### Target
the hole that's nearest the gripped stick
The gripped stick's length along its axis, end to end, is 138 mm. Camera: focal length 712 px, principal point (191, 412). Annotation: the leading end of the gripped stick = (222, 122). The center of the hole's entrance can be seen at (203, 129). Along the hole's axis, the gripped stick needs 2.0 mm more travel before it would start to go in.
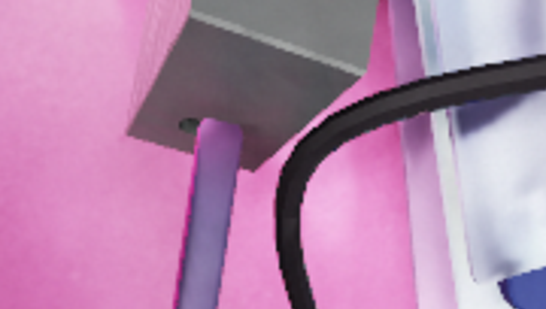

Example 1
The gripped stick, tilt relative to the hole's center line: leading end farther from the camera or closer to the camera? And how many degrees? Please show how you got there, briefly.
If it were straight, the gripped stick would be seen about 64° from end-on
It's seen about 76° from end-on
Its tail end leans 76 - 64 = 12° farther from the camera, so its leading end points closer to the camera
=> 12° closer
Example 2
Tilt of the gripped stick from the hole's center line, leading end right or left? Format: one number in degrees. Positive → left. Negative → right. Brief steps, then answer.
Leading end at (222, 122)
20 mm back along its center line: (203, 251)
If it were straight, that would be at (202, 246)
The difference has a component of 2.5 px right
At about 6.37 px/mm, that's 2.5 / 6.37 = 0.4 mm
Its tail end leans asin(0.4 / 20) = 1° that way, so its leading end points left
=> 1
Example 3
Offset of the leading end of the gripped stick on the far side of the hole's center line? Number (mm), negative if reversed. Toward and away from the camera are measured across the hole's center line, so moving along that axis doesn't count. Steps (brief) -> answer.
Leading end at (222, 122), hole at (203, 129)
Gap along the axis ≈ 2.0 mm
Pushed straight in, it lands at (224, 109)
Its miss has a component of 23.1 px closer to the camera
Scale that way ≈ 2.89 px/mm
Offset = 23.1 / 2.89 = 8.0 mm
=> -8.0
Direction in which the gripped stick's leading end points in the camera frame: [0.15, -0.98, -0.14]
